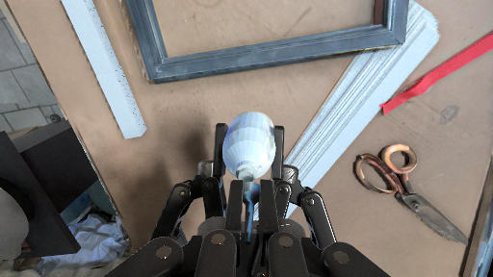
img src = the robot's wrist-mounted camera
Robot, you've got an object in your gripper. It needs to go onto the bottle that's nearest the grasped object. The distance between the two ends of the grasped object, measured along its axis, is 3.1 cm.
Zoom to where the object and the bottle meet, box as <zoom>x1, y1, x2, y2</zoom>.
<zoom>200, 150, 310, 260</zoom>
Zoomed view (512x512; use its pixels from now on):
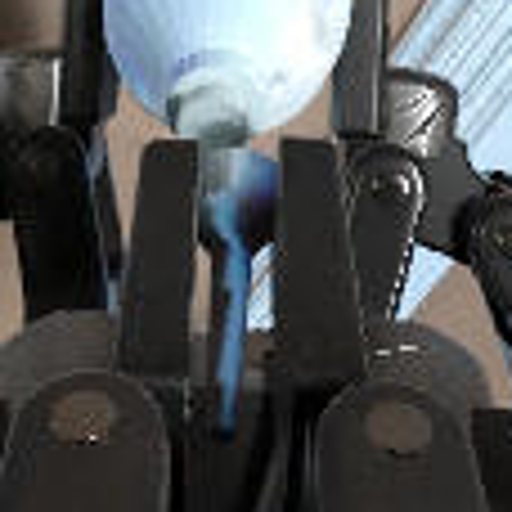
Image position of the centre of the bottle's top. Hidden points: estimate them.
(213, 128)
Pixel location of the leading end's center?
(235, 185)
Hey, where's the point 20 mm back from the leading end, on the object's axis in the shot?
(225, 330)
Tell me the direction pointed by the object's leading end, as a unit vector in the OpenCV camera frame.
[0.07, -0.58, 0.81]
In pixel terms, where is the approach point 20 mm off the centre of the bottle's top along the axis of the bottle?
(200, 232)
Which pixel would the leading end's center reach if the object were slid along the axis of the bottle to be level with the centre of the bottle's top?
(238, 152)
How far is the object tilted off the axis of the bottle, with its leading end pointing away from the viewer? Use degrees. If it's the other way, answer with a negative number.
-11.4
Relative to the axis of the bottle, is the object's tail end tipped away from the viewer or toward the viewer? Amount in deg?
11.4 degrees away
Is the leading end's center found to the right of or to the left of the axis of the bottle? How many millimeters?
3.4 mm right
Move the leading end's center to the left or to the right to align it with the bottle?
Left
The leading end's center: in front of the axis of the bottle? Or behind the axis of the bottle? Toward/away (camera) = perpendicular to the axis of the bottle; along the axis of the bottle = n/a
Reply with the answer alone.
Behind
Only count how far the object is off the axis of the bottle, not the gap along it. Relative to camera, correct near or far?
Near
